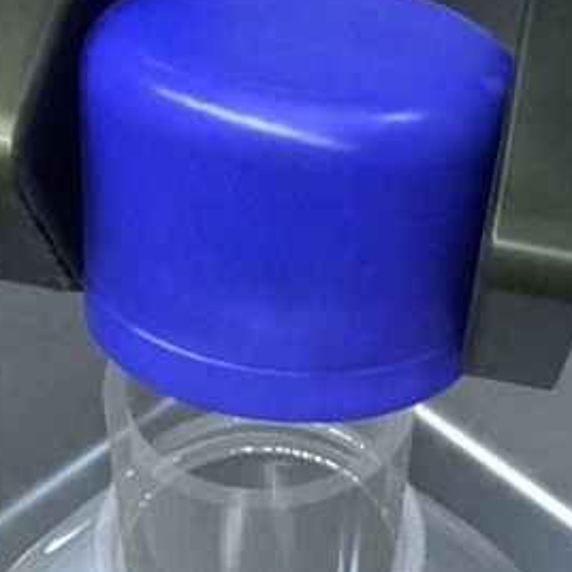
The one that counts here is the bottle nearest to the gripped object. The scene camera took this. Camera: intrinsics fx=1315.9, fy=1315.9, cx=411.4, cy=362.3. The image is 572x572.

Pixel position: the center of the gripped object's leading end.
x=286, y=310

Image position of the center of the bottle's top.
x=262, y=382

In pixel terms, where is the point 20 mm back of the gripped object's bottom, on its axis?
x=309, y=58

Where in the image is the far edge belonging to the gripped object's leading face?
x=285, y=220

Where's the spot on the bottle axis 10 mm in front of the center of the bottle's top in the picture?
x=264, y=294

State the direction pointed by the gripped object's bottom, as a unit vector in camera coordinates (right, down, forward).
[-0.13, 0.84, 0.53]

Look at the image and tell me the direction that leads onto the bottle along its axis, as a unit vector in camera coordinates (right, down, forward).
[-0.10, 0.68, 0.73]

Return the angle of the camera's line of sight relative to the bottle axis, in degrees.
42°

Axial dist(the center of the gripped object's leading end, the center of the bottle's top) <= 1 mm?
no

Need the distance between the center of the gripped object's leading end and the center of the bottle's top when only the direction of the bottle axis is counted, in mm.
8.9 mm

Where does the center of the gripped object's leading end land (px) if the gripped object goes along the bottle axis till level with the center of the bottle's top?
x=283, y=388

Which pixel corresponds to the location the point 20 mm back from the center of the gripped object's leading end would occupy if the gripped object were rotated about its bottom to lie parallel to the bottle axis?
x=294, y=92

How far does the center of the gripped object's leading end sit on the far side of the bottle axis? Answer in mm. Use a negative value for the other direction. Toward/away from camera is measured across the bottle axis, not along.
-0.5

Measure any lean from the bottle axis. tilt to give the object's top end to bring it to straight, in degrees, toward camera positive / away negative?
+14°

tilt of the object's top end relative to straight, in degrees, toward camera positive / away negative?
-14°

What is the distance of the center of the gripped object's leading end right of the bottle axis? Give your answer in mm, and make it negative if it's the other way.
+1.7

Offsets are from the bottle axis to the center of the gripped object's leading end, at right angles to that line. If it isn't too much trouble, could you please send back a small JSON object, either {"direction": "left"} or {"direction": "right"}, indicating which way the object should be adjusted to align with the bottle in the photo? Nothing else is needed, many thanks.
{"direction": "left"}

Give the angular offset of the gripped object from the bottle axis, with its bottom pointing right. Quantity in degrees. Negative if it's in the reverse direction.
-3

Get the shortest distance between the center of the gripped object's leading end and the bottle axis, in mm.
1.8 mm
